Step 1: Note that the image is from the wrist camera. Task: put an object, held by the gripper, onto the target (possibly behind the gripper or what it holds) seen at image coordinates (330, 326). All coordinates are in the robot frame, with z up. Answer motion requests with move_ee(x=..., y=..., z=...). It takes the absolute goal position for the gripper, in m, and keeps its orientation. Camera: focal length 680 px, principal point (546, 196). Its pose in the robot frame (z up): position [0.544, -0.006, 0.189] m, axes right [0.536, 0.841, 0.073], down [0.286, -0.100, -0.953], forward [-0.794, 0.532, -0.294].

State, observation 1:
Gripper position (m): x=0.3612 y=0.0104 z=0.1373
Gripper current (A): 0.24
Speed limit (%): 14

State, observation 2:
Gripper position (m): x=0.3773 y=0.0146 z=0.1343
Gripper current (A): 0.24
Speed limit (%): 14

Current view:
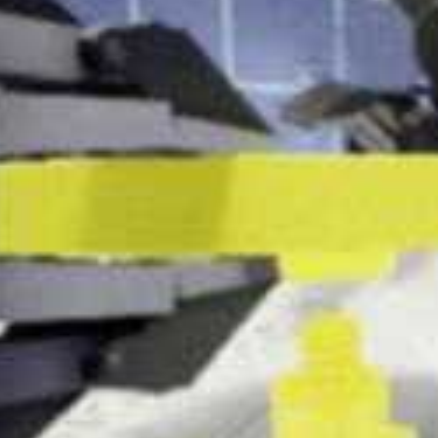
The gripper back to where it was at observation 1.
move_ee(x=0.3612, y=0.0104, z=0.1373)
